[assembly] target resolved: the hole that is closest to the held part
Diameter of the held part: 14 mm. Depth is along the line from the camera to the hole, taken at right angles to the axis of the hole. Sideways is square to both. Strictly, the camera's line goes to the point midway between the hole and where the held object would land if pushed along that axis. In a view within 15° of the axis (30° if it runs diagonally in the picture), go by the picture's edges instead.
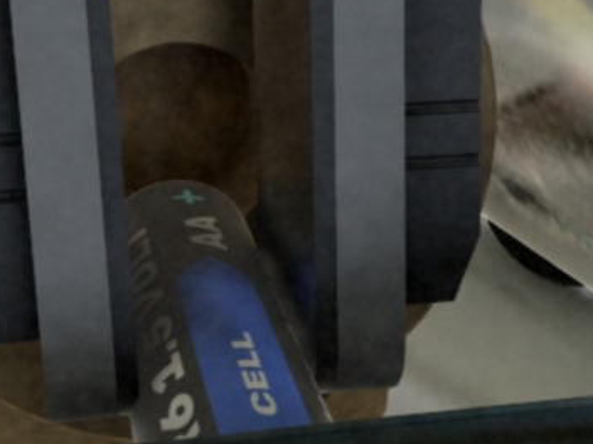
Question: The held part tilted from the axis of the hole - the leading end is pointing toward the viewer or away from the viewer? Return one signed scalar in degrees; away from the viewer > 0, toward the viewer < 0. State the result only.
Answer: -7
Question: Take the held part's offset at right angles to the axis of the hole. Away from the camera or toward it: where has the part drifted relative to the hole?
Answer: Away from it
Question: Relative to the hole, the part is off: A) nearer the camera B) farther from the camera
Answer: B
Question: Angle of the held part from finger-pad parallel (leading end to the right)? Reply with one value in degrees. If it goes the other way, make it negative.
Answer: 0
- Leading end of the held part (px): (173, 242)
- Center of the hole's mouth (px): (179, 144)
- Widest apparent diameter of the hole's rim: 207 px
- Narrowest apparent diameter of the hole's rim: 197 px
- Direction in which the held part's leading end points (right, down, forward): [-0.14, -0.37, 0.92]
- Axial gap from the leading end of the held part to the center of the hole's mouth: 5.5 mm
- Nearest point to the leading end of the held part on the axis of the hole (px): (186, 158)
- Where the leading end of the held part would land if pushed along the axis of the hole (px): (167, 225)
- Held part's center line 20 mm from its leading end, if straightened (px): (202, 321)
